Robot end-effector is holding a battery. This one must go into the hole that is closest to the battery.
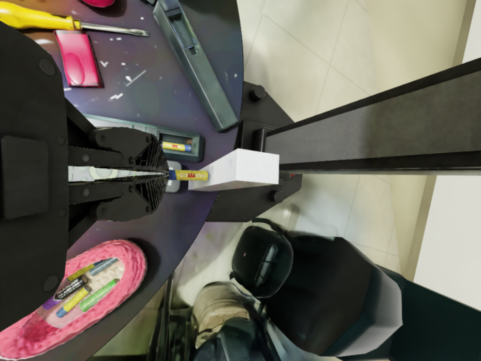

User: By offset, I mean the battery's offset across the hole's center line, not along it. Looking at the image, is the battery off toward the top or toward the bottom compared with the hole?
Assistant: It's off toward the bottom of the image.

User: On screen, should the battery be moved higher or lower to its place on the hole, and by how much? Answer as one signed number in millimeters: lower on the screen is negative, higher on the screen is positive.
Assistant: +5 mm

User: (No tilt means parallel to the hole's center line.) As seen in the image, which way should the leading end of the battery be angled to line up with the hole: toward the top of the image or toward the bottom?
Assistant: bottom
